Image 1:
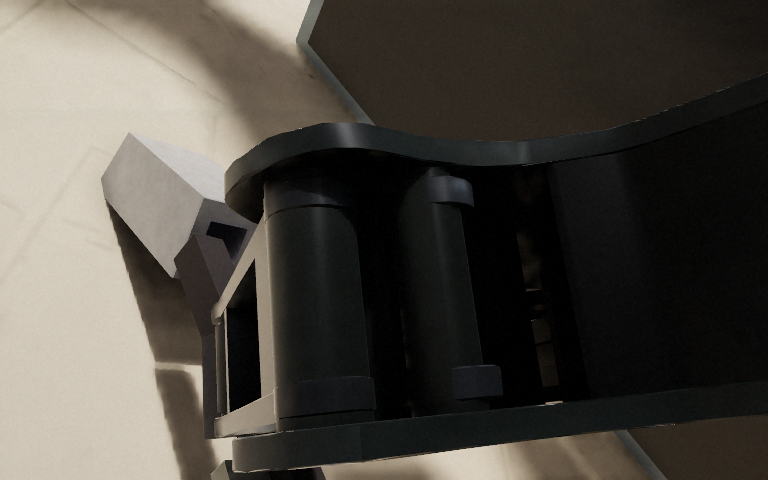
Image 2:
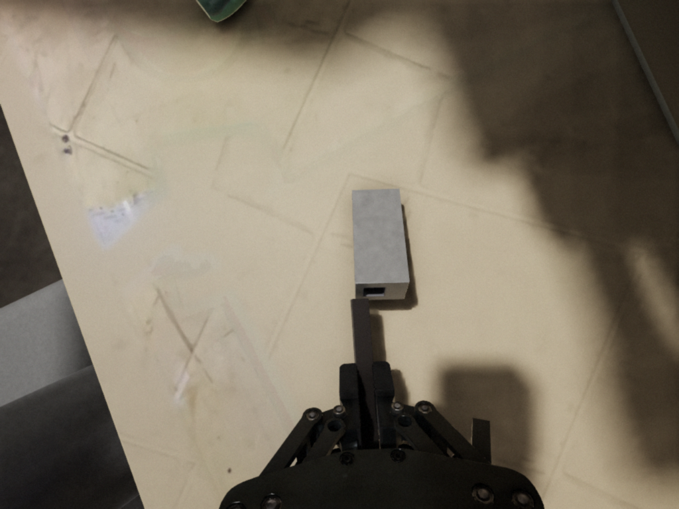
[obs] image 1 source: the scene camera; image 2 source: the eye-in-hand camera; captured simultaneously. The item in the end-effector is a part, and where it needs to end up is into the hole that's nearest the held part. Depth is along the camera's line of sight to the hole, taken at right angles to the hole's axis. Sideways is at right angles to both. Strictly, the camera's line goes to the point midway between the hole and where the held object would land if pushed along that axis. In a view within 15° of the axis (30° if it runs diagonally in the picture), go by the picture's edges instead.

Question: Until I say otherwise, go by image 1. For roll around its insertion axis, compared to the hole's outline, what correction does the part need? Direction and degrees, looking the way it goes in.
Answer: Counterclockwise 4°
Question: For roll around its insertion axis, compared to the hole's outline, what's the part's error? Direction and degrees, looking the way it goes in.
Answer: Clockwise 4°
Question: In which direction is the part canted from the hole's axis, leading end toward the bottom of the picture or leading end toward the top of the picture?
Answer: up
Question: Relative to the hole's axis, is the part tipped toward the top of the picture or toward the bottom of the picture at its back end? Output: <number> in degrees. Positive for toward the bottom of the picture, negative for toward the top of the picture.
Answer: 17
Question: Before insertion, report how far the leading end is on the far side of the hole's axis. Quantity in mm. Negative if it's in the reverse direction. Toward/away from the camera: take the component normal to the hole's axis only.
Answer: -5.6
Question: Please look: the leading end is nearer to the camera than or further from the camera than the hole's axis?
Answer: nearer
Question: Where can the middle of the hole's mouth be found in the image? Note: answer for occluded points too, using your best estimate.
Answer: [221, 245]
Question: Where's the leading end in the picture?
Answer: [198, 248]
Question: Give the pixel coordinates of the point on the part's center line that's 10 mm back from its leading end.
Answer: [210, 281]
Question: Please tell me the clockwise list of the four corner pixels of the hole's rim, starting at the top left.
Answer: [210, 221], [247, 229], [232, 268], [194, 262]
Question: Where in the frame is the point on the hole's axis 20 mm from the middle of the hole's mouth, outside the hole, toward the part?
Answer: [261, 283]
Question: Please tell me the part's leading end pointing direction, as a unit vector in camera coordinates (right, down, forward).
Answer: [-0.43, -0.70, 0.57]
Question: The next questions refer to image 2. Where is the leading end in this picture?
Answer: [359, 298]
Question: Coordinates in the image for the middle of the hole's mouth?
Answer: [374, 292]
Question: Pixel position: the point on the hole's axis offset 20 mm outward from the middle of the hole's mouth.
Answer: [376, 334]
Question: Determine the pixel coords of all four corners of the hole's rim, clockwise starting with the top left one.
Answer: [363, 287], [385, 287], [383, 296], [363, 296]
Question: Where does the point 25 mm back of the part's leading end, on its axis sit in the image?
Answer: [362, 353]
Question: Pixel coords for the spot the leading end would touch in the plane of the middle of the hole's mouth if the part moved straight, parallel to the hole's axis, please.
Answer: [359, 293]
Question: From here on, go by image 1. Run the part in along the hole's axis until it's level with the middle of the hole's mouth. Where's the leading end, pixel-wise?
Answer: [193, 243]
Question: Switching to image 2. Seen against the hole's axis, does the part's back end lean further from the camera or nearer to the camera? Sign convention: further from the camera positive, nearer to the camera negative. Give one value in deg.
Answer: 21
